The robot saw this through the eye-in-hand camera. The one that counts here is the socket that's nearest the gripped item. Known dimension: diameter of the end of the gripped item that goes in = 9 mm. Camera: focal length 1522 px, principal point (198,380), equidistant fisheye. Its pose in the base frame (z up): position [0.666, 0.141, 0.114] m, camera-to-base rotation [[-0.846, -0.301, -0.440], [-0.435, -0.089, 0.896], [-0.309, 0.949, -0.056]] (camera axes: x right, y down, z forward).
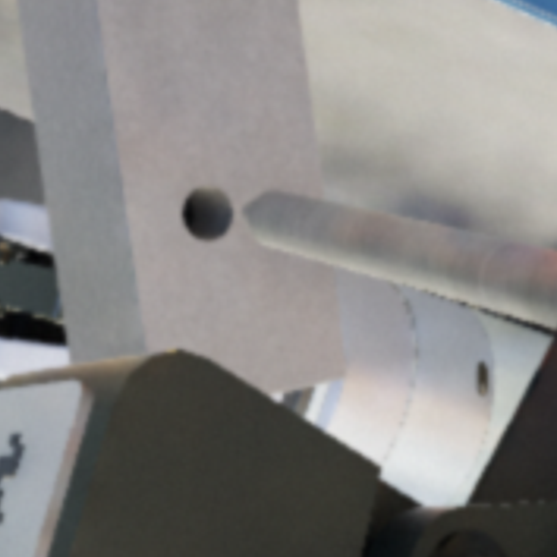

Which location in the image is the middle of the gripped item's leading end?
(251,212)
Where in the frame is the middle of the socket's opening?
(208,213)
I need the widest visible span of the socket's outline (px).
56
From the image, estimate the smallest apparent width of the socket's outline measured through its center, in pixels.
50
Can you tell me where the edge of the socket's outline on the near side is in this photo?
(182,213)
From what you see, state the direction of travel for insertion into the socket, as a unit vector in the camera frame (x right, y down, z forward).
[-0.43, -0.09, 0.90]
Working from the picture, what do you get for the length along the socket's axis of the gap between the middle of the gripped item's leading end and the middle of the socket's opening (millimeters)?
20.3
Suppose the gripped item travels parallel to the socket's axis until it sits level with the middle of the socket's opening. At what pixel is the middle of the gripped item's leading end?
(196,213)
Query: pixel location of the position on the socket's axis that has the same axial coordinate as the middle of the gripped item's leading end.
(262,212)
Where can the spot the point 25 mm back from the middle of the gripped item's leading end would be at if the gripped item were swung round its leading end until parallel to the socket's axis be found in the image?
(329,211)
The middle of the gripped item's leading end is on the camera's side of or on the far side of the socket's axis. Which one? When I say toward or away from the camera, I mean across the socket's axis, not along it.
camera's side
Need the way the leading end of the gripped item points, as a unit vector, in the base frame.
[0.04, 0.99, -0.12]
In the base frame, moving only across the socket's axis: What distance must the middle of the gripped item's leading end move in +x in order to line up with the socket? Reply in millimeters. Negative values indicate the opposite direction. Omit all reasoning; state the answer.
-2.0
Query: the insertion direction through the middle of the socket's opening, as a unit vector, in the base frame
[0.00, 1.00, 0.00]
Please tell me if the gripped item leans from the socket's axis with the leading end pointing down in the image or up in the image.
up
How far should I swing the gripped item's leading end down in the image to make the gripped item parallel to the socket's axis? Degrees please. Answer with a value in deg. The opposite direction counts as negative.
7
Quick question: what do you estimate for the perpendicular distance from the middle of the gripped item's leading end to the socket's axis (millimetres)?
2.1
